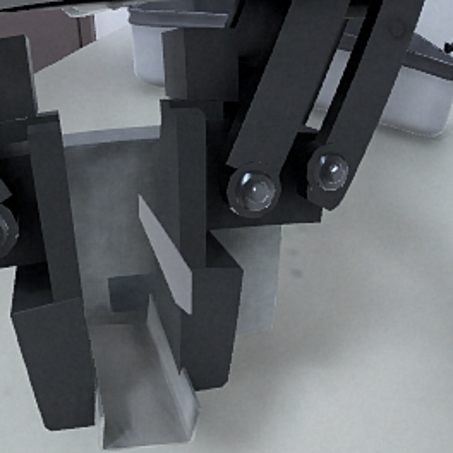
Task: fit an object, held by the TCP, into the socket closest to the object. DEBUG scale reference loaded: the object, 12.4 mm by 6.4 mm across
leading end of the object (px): (115, 311)
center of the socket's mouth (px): (145, 292)
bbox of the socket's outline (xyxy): [107, 270, 181, 313]
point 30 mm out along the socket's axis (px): (175, 399)
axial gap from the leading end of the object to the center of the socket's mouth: 6 mm
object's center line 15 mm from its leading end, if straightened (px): (122, 362)
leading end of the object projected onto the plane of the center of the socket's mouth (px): (113, 295)
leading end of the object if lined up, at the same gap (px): (149, 307)

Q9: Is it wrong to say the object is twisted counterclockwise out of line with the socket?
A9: Yes

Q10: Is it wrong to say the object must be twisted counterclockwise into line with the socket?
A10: No

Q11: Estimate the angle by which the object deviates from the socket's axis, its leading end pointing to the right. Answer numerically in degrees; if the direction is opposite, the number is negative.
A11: -4

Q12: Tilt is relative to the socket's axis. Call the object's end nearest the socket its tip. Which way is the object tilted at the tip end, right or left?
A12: Left

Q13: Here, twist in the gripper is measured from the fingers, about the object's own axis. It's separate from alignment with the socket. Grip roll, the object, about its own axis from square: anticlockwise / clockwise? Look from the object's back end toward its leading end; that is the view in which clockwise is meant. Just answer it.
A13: clockwise

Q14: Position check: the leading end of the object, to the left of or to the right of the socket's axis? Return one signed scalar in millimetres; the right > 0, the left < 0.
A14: -6

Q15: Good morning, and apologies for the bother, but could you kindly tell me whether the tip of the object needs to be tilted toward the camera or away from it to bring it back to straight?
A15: Away

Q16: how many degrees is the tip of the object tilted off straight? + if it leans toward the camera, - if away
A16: +4°
